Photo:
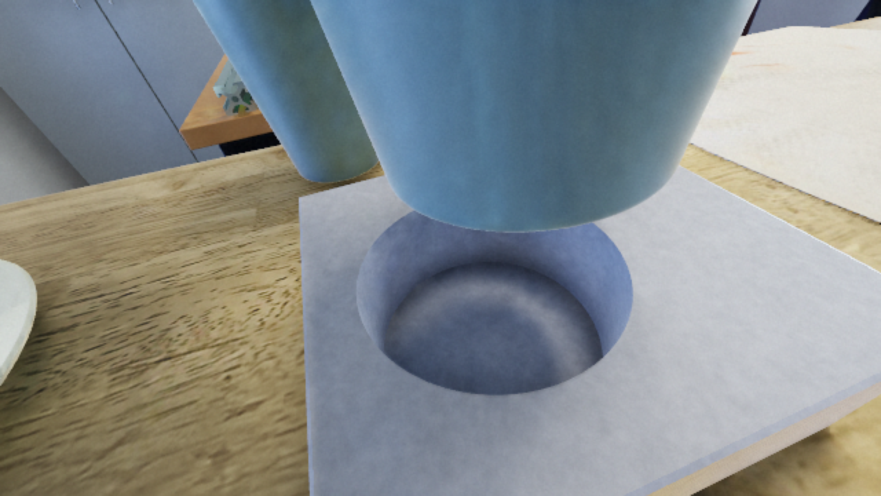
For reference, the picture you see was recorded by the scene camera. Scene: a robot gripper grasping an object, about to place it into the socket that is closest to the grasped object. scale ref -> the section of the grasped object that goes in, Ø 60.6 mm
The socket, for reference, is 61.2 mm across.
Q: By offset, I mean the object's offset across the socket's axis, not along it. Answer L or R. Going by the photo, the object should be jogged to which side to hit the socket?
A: L
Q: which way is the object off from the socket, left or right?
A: right
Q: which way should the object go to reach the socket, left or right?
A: left
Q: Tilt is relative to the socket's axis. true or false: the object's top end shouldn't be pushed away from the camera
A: true
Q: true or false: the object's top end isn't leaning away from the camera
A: false
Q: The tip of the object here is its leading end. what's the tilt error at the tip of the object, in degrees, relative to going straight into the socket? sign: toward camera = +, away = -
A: +4°
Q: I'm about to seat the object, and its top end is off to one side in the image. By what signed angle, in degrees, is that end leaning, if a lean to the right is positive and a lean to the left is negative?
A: -3°
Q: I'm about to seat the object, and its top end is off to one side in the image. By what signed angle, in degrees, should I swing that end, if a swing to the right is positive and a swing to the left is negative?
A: 3°
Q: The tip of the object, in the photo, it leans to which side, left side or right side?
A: right
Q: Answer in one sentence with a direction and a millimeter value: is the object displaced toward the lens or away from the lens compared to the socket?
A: It is displaced 7.4 mm away from the lens.
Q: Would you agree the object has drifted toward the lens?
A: No
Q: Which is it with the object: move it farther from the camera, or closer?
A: Move it closer to the camera, 7.4 mm.
